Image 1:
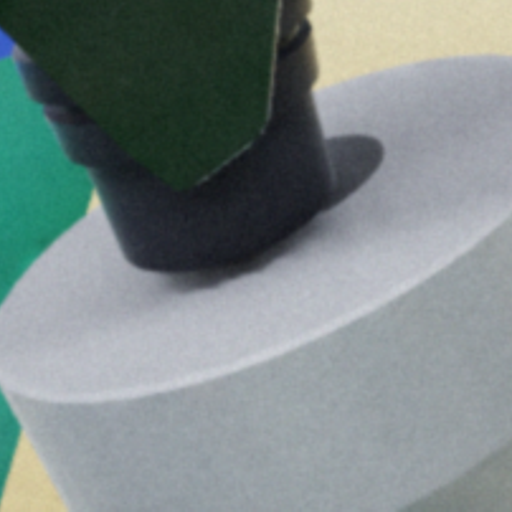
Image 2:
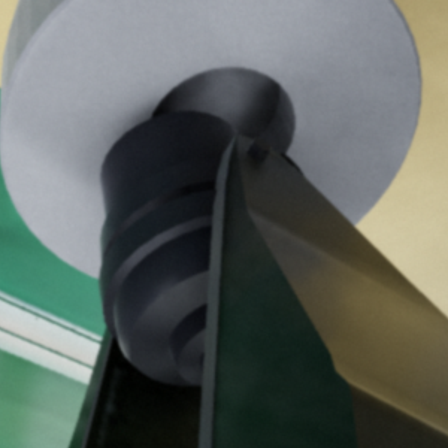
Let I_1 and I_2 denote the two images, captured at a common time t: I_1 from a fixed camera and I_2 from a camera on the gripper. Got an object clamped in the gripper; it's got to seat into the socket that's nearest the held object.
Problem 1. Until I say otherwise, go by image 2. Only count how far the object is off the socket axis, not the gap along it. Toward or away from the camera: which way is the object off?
Away from the camera
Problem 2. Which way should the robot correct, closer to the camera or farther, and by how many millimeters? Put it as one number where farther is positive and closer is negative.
-1.6 mm
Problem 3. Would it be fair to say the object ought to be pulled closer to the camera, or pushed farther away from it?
pulled
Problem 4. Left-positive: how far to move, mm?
-11.0 mm
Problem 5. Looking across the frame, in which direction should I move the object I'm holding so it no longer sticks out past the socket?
To the right.
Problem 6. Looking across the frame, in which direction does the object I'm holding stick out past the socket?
To the left.
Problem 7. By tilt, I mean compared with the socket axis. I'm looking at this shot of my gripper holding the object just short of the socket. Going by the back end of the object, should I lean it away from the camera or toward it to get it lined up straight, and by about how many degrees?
Toward the camera, 8°
